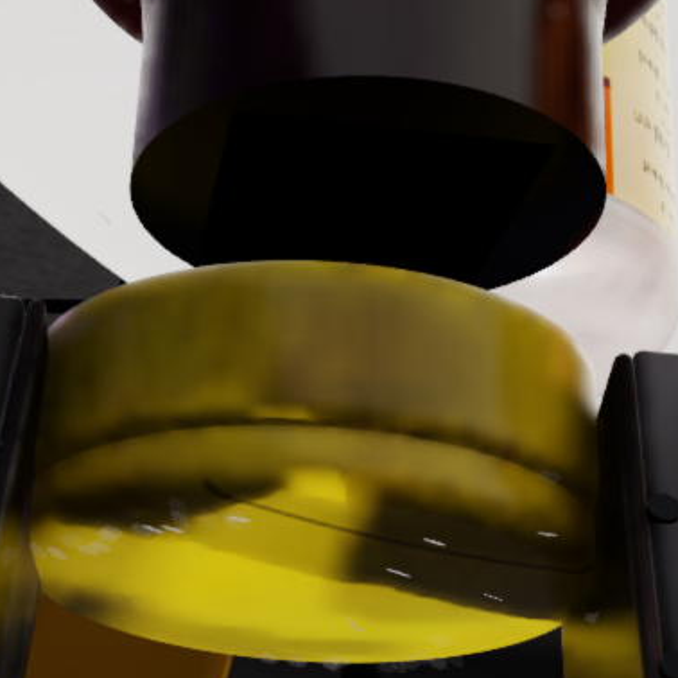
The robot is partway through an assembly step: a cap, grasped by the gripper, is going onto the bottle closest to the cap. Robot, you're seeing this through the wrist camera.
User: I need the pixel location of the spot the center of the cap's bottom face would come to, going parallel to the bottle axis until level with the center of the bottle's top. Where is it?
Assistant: (314, 256)
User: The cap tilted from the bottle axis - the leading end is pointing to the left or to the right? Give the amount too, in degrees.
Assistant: 0 deg
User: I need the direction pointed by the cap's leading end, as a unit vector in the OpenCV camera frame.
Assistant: [0.09, -0.91, 0.41]
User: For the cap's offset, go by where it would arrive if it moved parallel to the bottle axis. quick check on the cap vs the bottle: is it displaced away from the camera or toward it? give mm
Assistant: away from the camera, 8.3 mm
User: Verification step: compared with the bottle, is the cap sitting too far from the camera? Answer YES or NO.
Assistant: YES
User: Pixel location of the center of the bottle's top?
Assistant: (362, 204)
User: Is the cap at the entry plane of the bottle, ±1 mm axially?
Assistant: no
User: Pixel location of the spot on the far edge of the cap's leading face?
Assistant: (307, 487)
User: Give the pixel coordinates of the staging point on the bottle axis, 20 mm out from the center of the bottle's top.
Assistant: (354, 473)
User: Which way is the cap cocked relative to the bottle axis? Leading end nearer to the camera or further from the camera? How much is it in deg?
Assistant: further, 1 deg
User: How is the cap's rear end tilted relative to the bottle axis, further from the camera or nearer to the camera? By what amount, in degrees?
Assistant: nearer, 1 deg
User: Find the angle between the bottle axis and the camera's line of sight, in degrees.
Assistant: 61 deg
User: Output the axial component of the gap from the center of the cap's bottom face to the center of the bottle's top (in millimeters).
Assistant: 10.8 mm
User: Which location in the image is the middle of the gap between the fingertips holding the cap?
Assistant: (316, 410)
